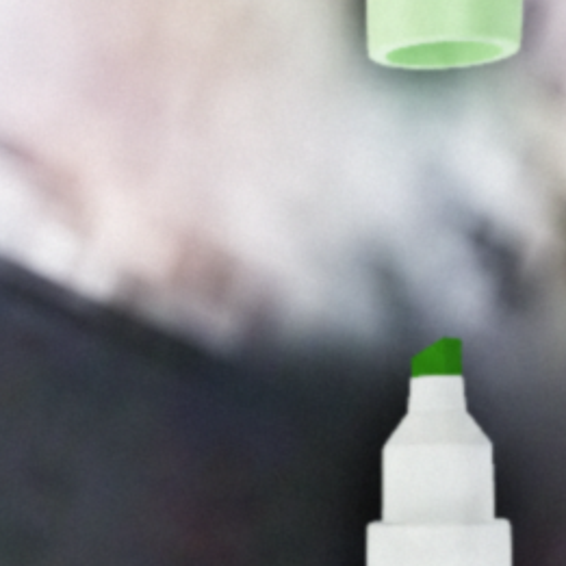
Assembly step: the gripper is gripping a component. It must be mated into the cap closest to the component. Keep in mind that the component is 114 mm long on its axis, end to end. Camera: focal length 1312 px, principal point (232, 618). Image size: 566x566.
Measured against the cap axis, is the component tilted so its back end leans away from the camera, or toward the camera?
toward
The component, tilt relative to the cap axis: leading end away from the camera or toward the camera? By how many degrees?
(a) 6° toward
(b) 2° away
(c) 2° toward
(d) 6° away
d
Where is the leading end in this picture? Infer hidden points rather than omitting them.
(440, 339)
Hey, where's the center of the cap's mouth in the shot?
(443, 54)
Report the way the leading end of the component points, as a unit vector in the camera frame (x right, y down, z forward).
[-0.03, -0.99, -0.10]
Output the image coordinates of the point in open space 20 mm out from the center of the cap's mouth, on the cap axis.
(442, 234)
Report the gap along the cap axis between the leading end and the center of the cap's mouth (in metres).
0.032 m
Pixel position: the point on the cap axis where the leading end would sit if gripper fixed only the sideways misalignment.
(441, 339)
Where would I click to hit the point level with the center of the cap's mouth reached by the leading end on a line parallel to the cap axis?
(442, 50)
